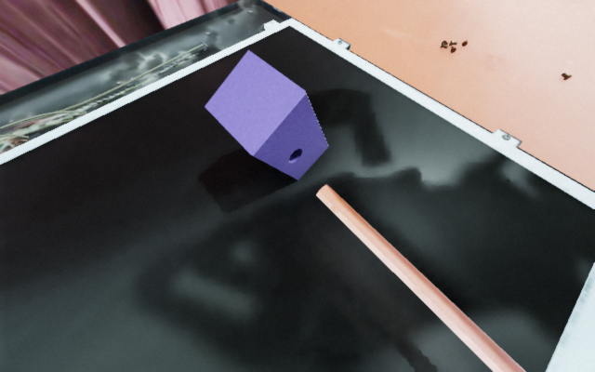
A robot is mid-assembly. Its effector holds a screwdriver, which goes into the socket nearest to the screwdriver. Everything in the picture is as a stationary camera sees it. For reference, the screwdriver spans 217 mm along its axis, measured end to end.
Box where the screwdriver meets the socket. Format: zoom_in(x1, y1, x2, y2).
zoom_in(260, 100, 410, 250)
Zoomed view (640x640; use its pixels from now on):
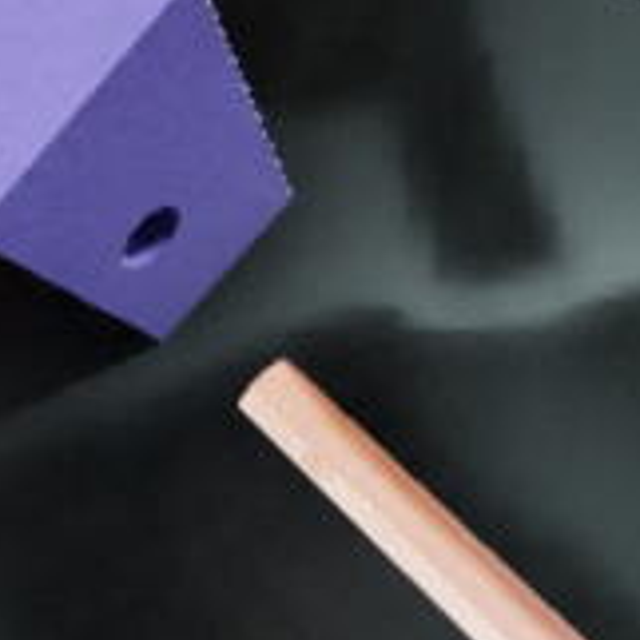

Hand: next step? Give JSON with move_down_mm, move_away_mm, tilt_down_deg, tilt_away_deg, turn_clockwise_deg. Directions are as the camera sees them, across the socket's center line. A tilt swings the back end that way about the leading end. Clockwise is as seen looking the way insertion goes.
{"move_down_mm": -2.9, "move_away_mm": 2.9, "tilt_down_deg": -1, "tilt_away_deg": 1, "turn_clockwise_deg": 0}
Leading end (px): (262,382)
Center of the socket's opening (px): (151,238)
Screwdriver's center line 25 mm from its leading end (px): (481,597)
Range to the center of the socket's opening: 7.8 cm
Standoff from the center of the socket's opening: 19.3 mm
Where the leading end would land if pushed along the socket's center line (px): (122,251)
